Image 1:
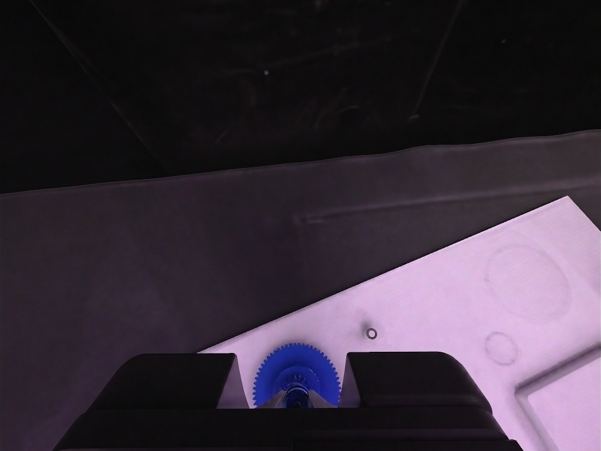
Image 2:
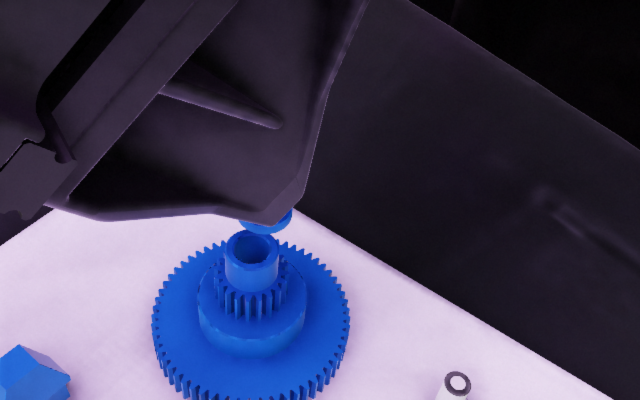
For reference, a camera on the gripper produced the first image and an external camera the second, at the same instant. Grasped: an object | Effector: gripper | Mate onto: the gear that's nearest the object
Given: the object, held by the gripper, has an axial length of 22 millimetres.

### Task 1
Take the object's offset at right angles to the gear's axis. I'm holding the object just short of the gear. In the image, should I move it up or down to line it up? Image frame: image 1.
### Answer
down
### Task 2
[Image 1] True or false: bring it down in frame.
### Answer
True
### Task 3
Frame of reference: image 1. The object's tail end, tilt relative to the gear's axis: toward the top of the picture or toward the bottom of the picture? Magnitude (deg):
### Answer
Down, 0.1°
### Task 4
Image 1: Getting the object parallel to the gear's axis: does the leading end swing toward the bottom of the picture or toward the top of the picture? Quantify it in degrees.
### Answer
Down, 0.1°
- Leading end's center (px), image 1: (297, 399)
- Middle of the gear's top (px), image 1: (294, 398)
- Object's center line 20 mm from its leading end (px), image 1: (296, 406)
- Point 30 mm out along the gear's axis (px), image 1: (291, 409)
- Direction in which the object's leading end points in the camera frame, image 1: [0.00, 0.40, 0.92]
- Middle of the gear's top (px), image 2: (252, 248)
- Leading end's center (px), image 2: (264, 214)
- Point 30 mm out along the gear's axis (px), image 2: (252, 172)
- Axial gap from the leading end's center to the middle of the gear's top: 16 mm
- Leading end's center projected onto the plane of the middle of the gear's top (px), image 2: (263, 251)
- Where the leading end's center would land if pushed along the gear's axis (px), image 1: (298, 394)
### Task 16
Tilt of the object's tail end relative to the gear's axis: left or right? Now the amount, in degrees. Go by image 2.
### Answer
Right, 0.4°
